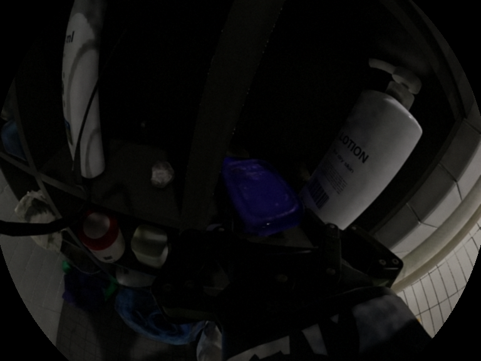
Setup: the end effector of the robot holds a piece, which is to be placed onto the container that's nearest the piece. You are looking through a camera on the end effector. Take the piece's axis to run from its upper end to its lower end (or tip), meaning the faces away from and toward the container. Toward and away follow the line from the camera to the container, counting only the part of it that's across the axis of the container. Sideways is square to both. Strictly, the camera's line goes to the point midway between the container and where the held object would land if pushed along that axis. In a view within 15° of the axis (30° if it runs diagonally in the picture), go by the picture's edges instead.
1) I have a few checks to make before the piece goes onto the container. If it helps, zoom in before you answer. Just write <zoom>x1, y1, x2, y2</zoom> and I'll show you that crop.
<zoom>70, 60, 320, 310</zoom>
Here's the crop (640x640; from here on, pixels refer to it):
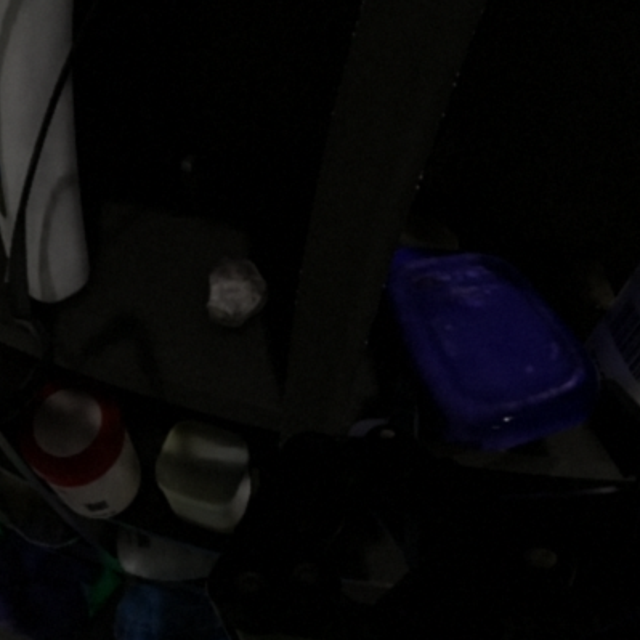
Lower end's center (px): (479, 337)
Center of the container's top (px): (472, 314)
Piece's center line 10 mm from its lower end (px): (481, 318)
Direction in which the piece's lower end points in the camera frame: [-0.03, 0.79, 0.61]
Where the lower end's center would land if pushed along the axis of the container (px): (467, 359)
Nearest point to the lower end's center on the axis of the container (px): (483, 292)
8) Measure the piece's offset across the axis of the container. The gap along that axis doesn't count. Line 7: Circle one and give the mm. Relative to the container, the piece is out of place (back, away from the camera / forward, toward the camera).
Forward, toward the camera, 31.5 mm
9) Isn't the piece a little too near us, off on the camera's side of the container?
Yes
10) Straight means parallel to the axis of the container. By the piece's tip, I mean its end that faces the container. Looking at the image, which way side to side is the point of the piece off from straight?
Right
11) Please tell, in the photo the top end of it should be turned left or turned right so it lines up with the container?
right
